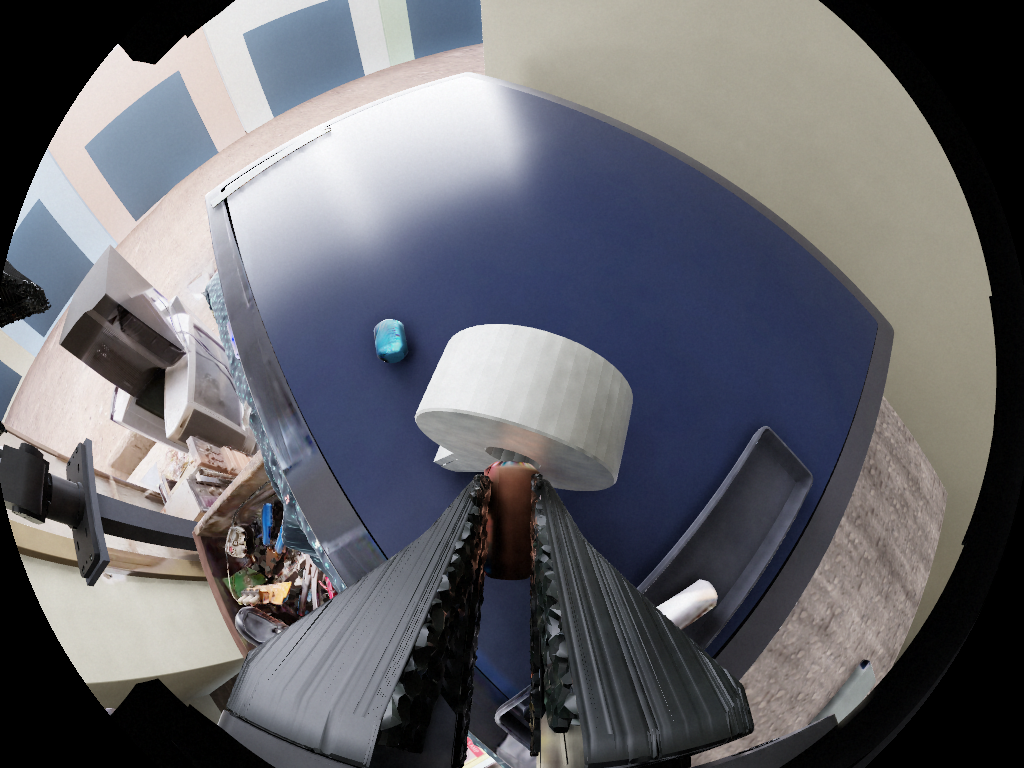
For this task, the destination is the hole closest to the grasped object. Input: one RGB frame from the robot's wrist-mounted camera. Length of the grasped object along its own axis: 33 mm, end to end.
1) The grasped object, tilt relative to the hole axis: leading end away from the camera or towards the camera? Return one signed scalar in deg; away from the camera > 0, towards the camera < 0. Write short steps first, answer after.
If it were straight, the grasped object would be seen about 78° from end-on
It's seen about 81° from end-on
Its back end leans 81 - 78 = 3° away from the camera, so its leading end points towards the camera
Answer: -3
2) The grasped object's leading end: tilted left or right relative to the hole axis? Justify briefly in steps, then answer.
Leading end at [512, 464]
30 mm back along its center line: [507, 567]
If it were straight, that would be at [479, 562]
The difference has a component of 28.8 px right
At about 3.6 px/mm, that's 28.8 / 3.6 = 8.0 mm
Its back end leans asin(8.0 / 30) = 15° that way, so its leading end points left
Answer: Left
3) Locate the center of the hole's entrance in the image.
[512, 458]
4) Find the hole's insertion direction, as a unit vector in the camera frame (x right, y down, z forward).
[0.30, -0.86, 0.41]
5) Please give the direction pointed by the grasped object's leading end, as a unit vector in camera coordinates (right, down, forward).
[0.04, -0.93, 0.37]
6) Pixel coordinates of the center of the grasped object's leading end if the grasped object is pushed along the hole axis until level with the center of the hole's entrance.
[514, 457]
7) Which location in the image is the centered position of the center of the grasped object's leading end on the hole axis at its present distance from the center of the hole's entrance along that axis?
[510, 464]
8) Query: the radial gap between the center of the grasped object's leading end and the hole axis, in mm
1.7
